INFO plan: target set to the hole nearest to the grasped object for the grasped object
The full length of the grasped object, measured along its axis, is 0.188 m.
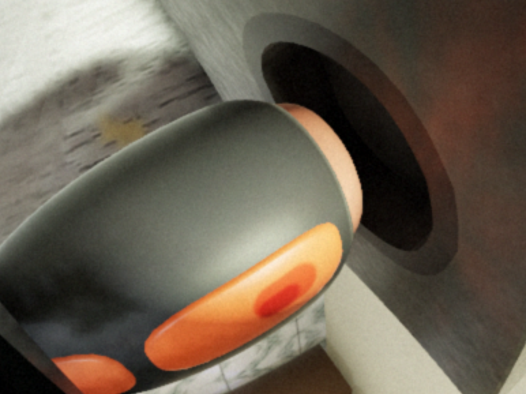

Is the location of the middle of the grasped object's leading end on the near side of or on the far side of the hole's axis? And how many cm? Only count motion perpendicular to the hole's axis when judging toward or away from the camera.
0.1 cm to the far side

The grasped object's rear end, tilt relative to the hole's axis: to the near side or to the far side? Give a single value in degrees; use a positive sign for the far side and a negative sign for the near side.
0.8

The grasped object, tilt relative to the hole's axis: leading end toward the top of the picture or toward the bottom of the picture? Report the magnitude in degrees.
6.3° down

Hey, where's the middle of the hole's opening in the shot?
(340, 149)

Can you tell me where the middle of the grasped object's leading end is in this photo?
(340, 152)

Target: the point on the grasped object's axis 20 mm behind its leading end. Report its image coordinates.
(221, 227)

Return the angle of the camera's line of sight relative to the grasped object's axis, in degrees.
69.6

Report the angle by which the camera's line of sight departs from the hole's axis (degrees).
68.5

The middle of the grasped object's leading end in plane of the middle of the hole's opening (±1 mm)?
yes

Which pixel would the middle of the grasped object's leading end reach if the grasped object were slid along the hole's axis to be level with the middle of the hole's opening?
(340, 152)

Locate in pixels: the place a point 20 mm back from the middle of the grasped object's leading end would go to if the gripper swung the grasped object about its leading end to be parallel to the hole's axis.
(230, 241)
